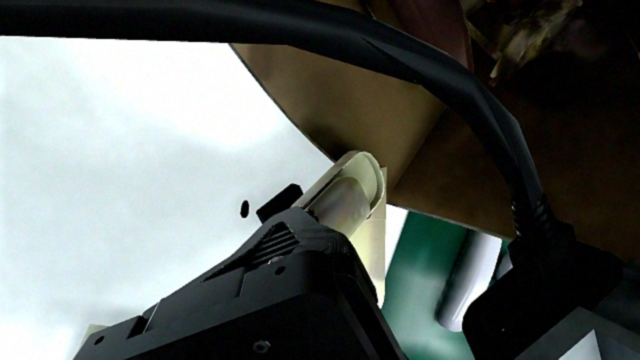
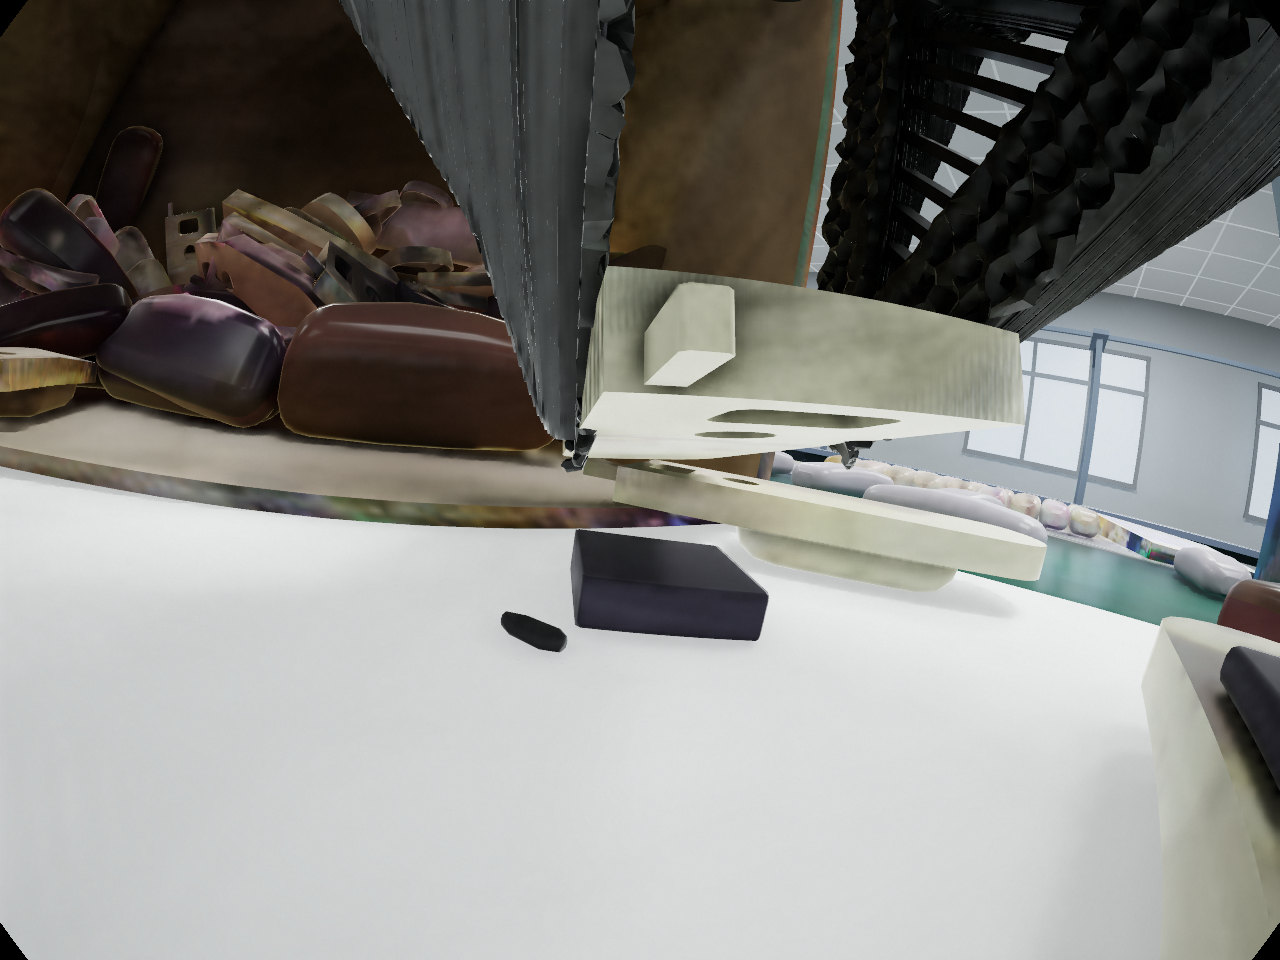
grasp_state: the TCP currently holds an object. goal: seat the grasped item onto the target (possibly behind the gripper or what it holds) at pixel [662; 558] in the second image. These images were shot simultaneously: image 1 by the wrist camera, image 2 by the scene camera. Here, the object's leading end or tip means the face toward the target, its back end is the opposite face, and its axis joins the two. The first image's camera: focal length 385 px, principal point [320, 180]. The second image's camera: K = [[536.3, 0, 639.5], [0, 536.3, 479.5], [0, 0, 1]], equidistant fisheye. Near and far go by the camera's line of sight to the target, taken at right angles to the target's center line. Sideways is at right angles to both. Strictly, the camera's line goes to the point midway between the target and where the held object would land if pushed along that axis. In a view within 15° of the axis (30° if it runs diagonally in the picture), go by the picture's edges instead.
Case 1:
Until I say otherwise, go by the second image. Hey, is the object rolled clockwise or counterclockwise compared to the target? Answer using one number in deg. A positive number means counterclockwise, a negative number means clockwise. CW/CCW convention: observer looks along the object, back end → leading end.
1
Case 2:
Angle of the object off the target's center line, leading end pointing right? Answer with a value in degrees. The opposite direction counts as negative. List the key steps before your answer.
Leading end at [686, 446]
10 mm back along its center line: [686, 377]
If it were straight, that would be at [697, 377]
The difference has a component of 10.5 px left
At about 6.93 px/mm, that's 10.5 / 6.93 = 1.5 mm
Its back end leans asin(1.5 / 10) = 9° that way, so its leading end points right
Answer: 9
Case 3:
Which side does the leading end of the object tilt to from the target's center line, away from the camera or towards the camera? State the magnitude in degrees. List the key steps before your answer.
If it were straight, the object would be seen about 87° from end-on
It's seen about 94° from end-on
Its back end leans 94 - 87 = 7° away from the camera, so its leading end points towards the camera
Answer: towards, 7°
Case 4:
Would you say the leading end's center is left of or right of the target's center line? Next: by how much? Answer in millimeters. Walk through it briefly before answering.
Leading end at [686, 446], target at [662, 558]
Gap along the axis ≈ 16.9 mm
Pushed straight on, it lands at [666, 559]
Its miss has a component of 4.5 px right
Scale that way ≈ 6.73 px/mm
Offset = 4.5 / 6.73 = 0.7 mm
Answer: right, 0.7 mm
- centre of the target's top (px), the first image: [291, 218]
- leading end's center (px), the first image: [310, 228]
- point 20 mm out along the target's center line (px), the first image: [314, 229]
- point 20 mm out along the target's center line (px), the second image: [684, 424]
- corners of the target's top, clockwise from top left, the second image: [573, 526], [717, 543], [775, 596], [579, 577]
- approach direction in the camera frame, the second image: [-0.16, 0.98, 0.12]
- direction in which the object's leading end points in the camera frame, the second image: [-0.02, 1.00, 0.00]
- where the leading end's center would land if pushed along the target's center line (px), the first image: [291, 219]
